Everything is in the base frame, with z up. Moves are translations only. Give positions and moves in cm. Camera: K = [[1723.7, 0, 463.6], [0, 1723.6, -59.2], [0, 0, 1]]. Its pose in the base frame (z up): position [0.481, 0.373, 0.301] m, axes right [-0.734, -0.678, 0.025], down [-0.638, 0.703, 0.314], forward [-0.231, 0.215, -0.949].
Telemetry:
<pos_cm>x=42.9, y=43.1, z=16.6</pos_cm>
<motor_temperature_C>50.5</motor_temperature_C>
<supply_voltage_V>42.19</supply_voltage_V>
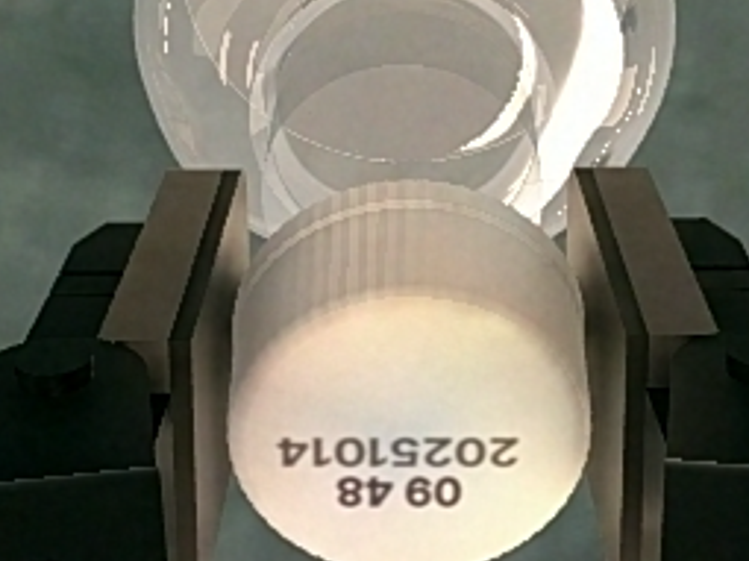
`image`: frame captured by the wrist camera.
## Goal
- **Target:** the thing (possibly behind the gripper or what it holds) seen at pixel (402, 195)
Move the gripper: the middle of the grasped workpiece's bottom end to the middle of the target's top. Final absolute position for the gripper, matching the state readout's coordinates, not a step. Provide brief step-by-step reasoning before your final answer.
Now at x=42.9, y=43.1, z=16.6
Move by x=0.7, y=-0.7, z=-0.6
x: 42.9 + 0.7 = 43.6
y: 43.1 - 0.7 = 42.4
z: 16.6 - 0.6 = 16.0
Answer: x=43.6, y=42.4, z=16.0
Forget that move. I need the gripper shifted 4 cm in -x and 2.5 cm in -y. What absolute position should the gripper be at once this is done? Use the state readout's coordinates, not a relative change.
x=38.9, y=40.6, z=16.6
